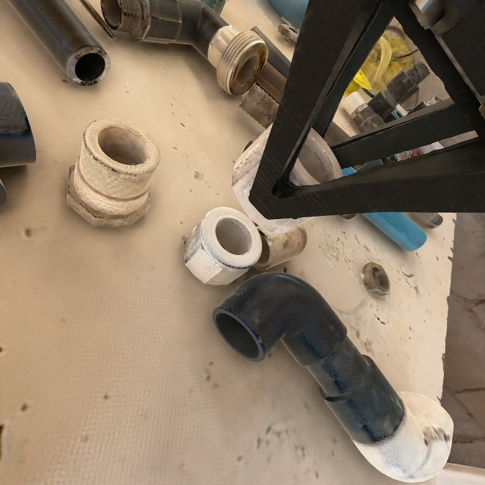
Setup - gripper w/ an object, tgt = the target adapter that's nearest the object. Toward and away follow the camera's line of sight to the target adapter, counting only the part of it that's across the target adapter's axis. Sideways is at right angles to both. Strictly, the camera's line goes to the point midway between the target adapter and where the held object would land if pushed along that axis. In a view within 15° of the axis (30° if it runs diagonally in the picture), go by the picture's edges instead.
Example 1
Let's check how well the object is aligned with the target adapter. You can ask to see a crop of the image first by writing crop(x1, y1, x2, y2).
crop(140, 110, 360, 330)
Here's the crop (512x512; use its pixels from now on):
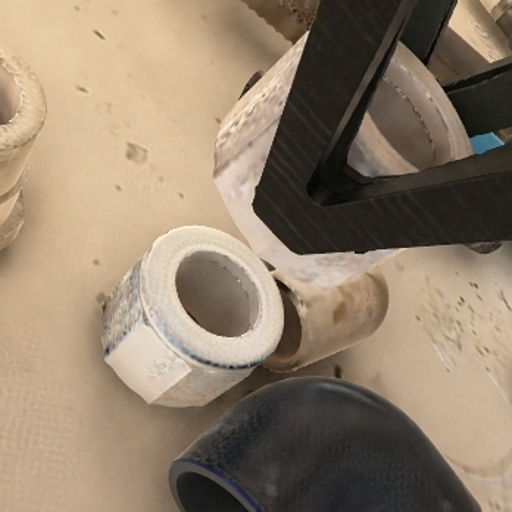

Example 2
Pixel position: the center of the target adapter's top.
[219, 292]

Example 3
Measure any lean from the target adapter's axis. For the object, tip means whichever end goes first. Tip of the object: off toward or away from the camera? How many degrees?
Toward, 2°

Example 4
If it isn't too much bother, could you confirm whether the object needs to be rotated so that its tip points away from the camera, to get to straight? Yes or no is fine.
Yes

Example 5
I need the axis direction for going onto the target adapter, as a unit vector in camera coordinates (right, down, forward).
[-0.52, 0.44, 0.73]

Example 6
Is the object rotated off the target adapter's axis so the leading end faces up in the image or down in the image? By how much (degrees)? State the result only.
up, 6°

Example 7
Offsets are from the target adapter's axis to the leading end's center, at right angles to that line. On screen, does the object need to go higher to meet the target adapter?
No

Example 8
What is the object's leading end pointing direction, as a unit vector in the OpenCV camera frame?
[-0.60, 0.38, 0.70]

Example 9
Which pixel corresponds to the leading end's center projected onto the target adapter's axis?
[312, 207]

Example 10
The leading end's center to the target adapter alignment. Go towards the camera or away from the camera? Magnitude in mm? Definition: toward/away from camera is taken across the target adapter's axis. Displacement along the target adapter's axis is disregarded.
away, 2 mm

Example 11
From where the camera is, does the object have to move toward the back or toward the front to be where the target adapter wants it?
back

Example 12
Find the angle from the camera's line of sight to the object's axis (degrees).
55°

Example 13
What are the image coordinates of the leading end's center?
[294, 197]

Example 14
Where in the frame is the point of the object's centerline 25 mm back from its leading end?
[397, 119]

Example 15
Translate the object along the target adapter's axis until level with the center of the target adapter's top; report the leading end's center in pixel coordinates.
[202, 285]

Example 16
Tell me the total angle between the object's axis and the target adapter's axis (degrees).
6°
